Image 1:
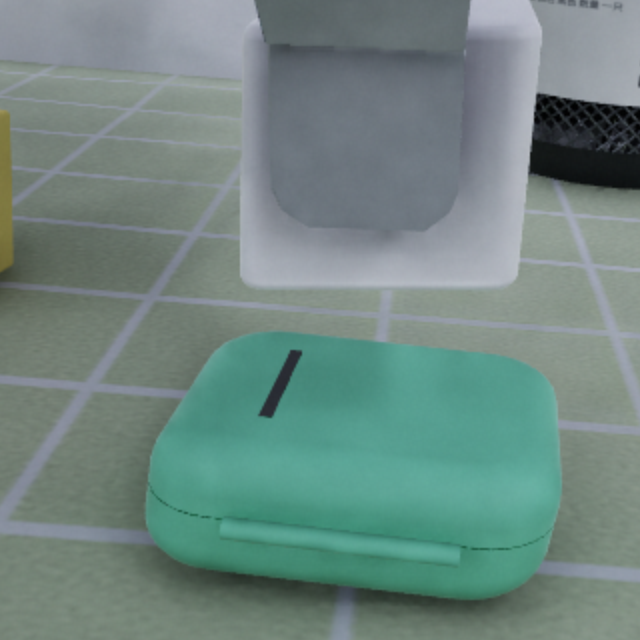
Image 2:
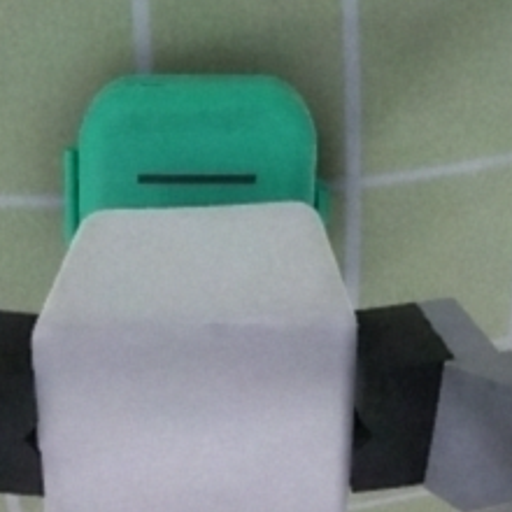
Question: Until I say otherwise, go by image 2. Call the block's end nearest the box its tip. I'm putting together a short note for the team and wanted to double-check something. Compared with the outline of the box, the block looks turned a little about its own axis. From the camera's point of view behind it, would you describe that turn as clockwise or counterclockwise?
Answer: Counterclockwise
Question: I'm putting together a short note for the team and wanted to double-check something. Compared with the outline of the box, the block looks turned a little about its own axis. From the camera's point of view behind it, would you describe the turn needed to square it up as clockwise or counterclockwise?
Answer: Clockwise
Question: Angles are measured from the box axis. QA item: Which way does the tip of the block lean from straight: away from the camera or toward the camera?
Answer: The tip leans 6° away from the camera.
